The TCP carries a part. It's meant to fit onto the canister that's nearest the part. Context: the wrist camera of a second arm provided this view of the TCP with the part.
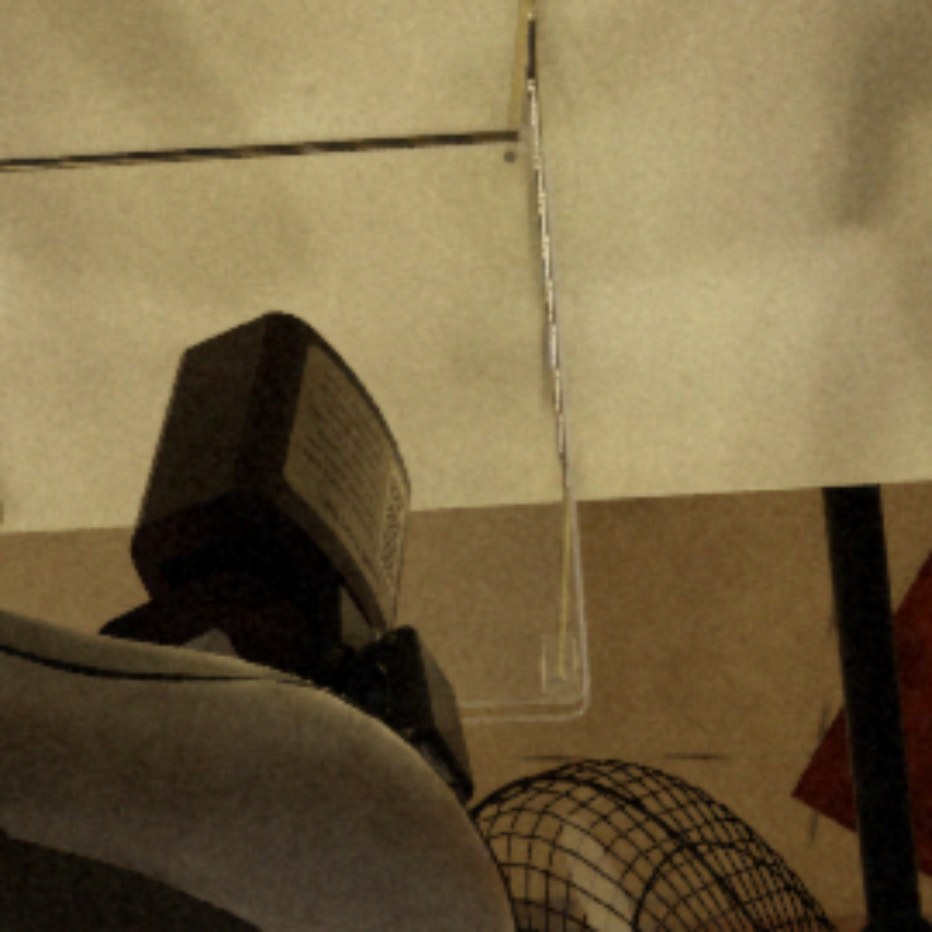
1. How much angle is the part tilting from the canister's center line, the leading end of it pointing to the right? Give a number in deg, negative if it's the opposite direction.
-10
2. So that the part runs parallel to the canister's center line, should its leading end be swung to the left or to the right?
Right
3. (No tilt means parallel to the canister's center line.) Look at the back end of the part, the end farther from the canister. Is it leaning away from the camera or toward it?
Toward it
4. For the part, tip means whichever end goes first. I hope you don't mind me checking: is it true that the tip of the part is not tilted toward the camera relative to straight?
Yes
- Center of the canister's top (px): [263, 613]
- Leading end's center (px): [244, 704]
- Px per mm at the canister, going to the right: 3.1
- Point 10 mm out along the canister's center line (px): [259, 634]
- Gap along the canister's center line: 43 mm
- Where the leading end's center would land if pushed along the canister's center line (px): [262, 613]
